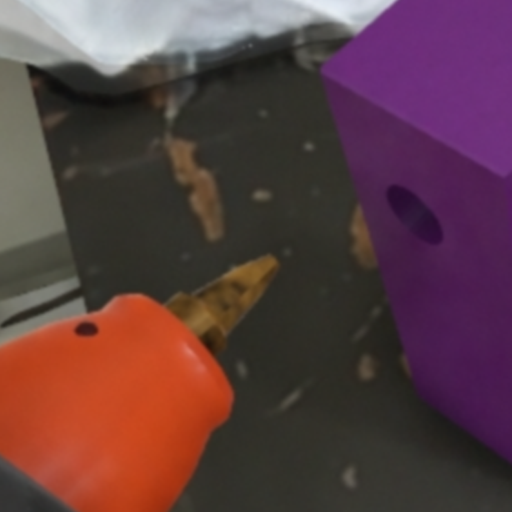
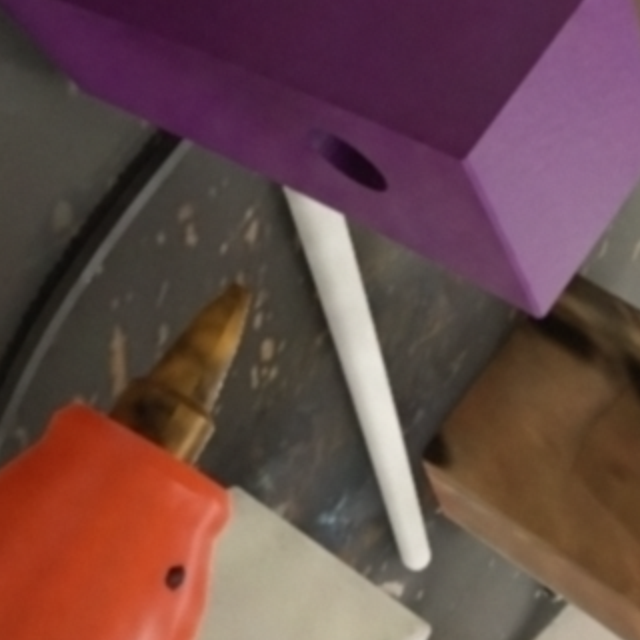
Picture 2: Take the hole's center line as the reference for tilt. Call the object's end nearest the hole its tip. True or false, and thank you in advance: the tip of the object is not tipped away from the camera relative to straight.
False
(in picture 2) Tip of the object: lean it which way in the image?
Right
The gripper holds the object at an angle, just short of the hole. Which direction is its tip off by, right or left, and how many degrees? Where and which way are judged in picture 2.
Left, 5.7 degrees
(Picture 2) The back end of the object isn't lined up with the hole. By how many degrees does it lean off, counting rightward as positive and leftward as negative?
+5.7°
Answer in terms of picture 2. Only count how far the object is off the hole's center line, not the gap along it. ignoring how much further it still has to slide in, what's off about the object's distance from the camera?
it's too close
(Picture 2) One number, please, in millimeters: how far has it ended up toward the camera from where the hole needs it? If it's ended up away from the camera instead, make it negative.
+9.1 mm
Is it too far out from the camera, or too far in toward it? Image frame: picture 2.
Too far in toward the camera, 9.1 mm.
